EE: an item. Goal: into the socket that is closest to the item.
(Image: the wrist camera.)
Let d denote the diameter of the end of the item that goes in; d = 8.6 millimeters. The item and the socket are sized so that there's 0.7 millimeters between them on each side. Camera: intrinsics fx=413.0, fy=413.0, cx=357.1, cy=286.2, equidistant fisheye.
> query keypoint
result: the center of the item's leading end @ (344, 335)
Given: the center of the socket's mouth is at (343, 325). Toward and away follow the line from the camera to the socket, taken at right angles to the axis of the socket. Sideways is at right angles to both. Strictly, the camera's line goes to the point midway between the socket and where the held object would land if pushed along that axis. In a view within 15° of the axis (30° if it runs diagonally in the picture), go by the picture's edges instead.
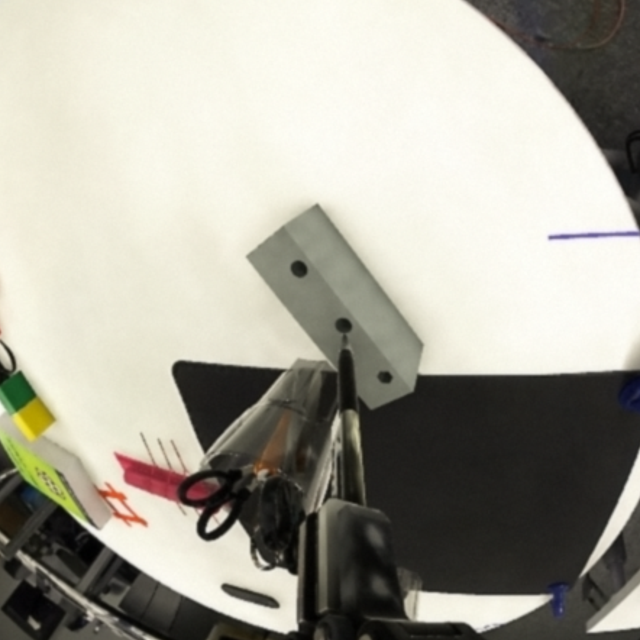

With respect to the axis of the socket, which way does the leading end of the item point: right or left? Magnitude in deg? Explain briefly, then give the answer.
Leading end at (344, 335)
50 mm back along its center line: (347, 390)
If it were straight, that would be at (315, 388)
The difference has a component of 28.6 px right
At about 2.18 px/mm, that's 28.6 / 2.18 = 13.1 mm
Its tail end leans asin(13.1 / 50) = 15° that way, so its leading end points left
Final answer: Left, 15 degrees

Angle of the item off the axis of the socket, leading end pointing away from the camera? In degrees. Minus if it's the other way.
8

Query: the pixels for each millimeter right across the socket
1.8

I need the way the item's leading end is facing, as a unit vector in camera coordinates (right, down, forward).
[-0.05, -0.40, 0.91]

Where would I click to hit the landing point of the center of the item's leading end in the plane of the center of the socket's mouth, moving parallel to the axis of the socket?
(347, 330)

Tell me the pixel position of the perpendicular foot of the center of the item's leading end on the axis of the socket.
(341, 329)
